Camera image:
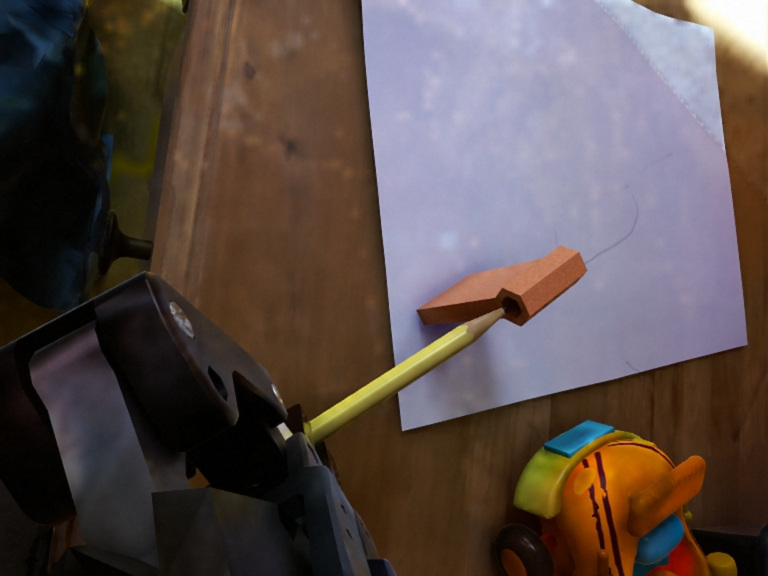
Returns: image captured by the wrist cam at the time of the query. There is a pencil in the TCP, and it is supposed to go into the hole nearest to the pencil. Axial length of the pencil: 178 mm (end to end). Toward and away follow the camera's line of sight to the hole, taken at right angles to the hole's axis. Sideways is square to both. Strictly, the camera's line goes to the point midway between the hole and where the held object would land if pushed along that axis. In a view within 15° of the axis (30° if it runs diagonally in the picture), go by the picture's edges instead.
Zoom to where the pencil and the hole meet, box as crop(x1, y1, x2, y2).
crop(420, 270, 540, 390)
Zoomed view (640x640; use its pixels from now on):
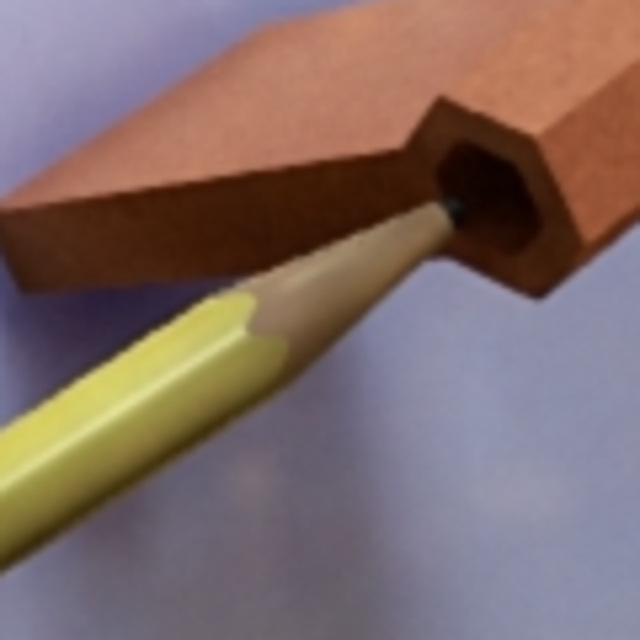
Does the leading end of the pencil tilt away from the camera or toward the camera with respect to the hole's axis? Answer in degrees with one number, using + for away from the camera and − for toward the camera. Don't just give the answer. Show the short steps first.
If it were straight, the pencil would be seen about 52° from end-on
It's seen about 70° from end-on
Its rear end leans 70 - 52 = 18° away from the camera, so its leading end points toward the camera
Final answer: -18
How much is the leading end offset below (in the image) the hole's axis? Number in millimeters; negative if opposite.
-0.6
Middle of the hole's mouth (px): x=487, y=198
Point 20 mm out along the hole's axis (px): x=276, y=357
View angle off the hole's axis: 51°
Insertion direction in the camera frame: [0.75, -0.46, 0.48]
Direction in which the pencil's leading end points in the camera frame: [0.84, -0.51, 0.19]
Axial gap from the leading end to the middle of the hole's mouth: 1.8 mm
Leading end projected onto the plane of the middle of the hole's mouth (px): x=481, y=191
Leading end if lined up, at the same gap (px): x=469, y=212
